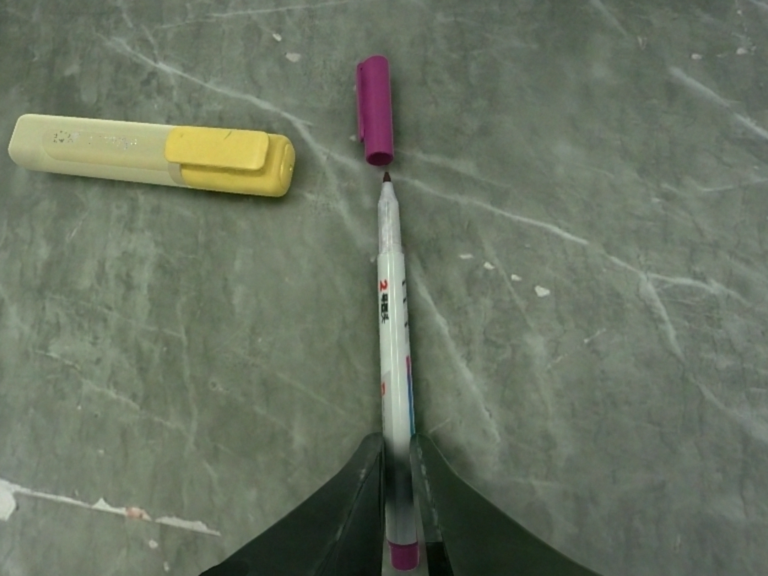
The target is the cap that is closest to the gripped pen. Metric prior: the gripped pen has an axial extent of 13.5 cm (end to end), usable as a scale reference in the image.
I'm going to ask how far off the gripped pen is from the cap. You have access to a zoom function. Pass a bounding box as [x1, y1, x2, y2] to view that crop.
[330, 140, 440, 250]
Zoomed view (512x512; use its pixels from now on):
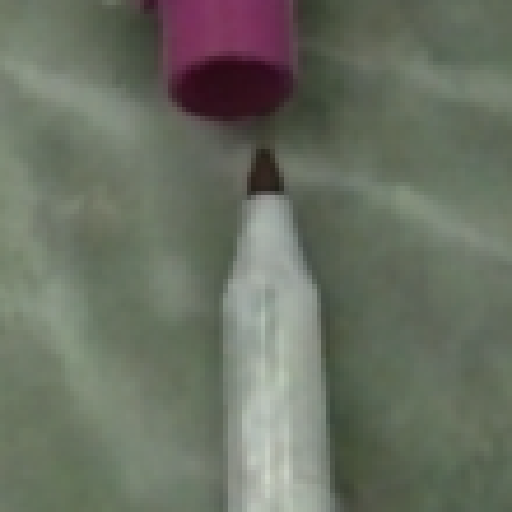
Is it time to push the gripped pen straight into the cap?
No. Swing the gripped pen's tail end 4° away from the camera, pivoting on its leading end. Move the gripped pen 2 mm left and 4 mm towards the camera. Then guide it straight in.
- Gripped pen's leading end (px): [263, 148]
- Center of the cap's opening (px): [232, 90]
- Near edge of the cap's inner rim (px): [229, 58]
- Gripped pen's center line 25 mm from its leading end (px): [276, 421]
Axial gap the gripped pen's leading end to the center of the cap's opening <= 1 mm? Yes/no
No
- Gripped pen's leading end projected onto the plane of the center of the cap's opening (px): [261, 116]
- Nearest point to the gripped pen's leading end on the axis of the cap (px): [233, 123]
